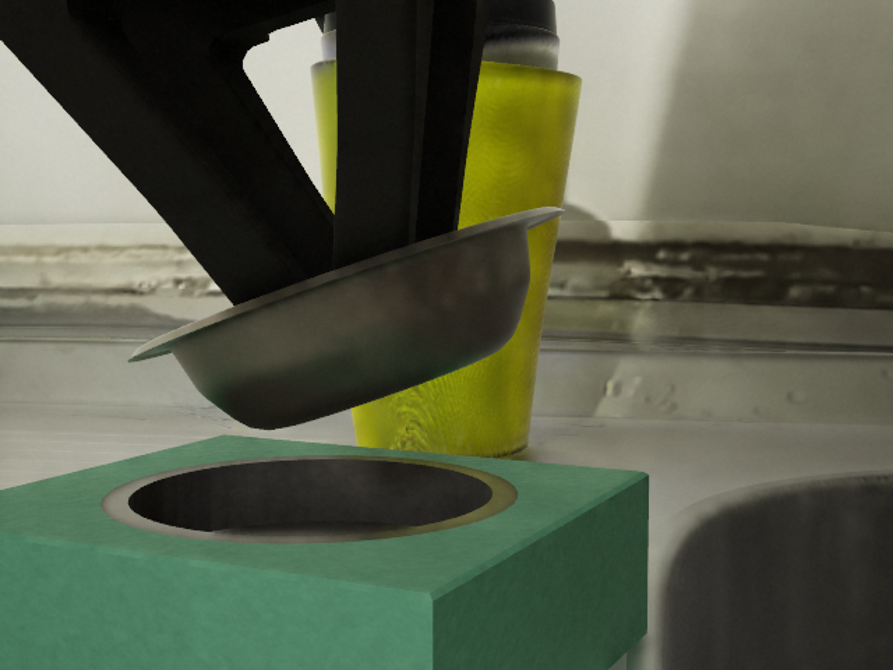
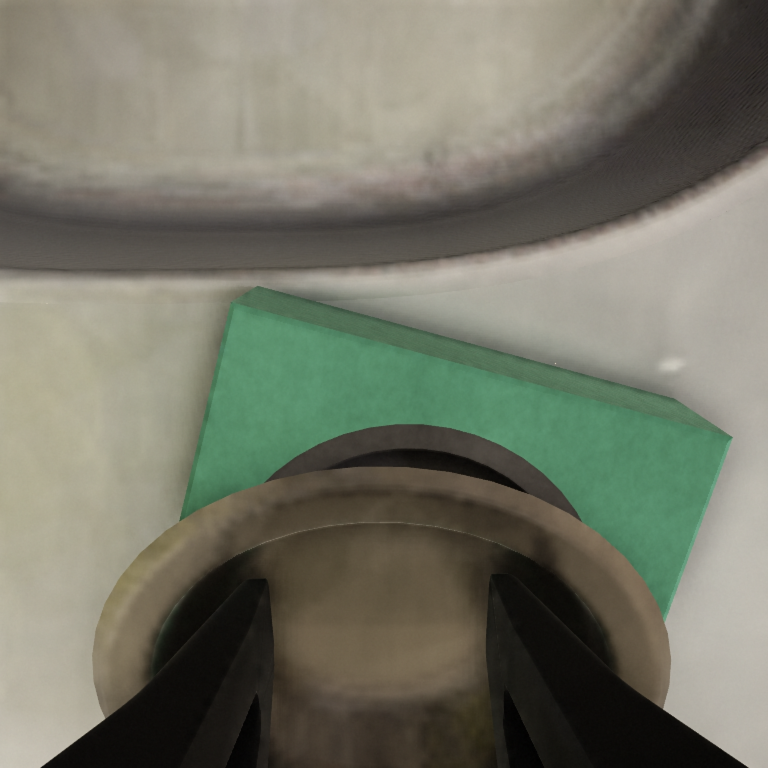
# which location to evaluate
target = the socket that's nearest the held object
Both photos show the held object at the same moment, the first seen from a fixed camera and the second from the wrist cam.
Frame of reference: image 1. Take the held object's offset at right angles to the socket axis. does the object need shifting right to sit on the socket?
no

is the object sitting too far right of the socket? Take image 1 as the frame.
yes

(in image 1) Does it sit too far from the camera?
Yes.

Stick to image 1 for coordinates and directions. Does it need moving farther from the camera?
No.

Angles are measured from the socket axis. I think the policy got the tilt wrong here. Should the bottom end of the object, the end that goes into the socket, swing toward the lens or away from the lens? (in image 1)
away

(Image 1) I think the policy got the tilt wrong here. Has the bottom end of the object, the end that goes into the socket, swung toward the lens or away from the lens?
toward

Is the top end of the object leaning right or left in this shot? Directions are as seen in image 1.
Left.

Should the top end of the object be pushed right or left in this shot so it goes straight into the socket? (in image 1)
Right.
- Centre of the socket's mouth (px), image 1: (313, 492)
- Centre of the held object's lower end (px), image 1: (386, 391)
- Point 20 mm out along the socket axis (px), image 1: (311, 361)
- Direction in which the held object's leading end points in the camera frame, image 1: [0.33, 0.94, 0.02]
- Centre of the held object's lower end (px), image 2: (382, 595)
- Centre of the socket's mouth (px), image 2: (407, 614)
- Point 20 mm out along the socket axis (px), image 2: (411, 683)
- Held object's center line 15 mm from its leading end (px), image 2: (381, 683)
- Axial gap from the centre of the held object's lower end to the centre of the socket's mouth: 15.2 mm
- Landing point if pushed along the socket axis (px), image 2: (382, 551)
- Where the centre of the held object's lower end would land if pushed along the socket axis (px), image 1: (386, 489)
